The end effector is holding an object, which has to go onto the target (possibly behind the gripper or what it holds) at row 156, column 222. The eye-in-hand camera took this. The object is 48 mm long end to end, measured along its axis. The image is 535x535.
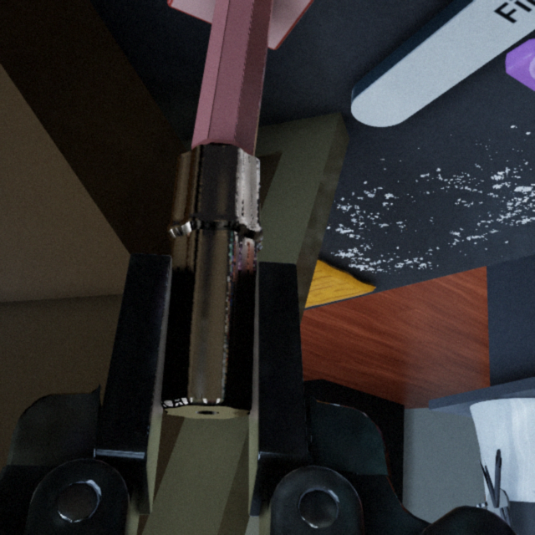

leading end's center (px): (218, 166)
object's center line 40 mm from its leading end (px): (209, 367)
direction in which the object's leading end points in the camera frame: [0.01, -0.93, 0.37]
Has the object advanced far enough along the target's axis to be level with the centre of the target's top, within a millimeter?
no
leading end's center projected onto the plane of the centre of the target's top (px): (221, 146)
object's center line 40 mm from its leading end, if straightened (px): (189, 366)
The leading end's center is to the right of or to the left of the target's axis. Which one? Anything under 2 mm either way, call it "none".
none
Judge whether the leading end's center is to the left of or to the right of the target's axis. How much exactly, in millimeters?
left, 0.5 mm
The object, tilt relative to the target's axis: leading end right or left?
left
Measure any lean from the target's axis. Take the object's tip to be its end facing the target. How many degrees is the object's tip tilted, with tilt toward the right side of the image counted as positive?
-5°
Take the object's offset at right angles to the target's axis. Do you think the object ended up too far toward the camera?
Yes
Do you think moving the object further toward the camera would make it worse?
Yes
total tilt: 5°
